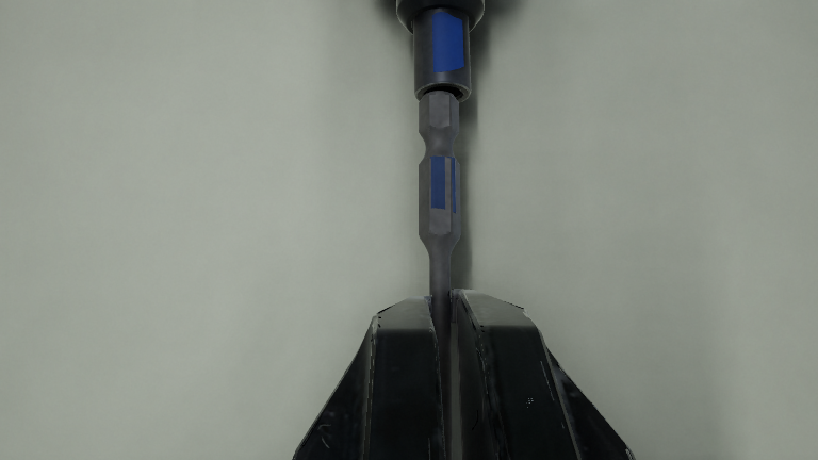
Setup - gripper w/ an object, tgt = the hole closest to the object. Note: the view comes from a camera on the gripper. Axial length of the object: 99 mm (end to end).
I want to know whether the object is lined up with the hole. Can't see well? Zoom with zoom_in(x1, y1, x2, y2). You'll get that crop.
zoom_in(310, 30, 560, 280)
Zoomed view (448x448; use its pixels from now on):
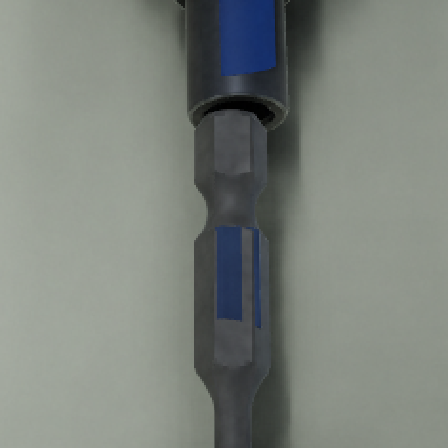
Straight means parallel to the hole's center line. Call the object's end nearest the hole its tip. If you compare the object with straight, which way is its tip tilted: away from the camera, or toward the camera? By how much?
Away from the camera, 2 degrees
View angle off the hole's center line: 66 degrees
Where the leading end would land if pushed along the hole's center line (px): (230, 104)
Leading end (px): (230, 120)
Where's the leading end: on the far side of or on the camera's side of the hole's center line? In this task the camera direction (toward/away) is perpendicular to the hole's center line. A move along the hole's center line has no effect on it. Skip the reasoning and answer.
Camera's side
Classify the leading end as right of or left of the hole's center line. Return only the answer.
Left
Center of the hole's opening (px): (238, 117)
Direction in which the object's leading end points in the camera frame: [0.00, -0.97, 0.25]
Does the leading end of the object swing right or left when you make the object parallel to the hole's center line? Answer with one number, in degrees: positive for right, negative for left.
-1
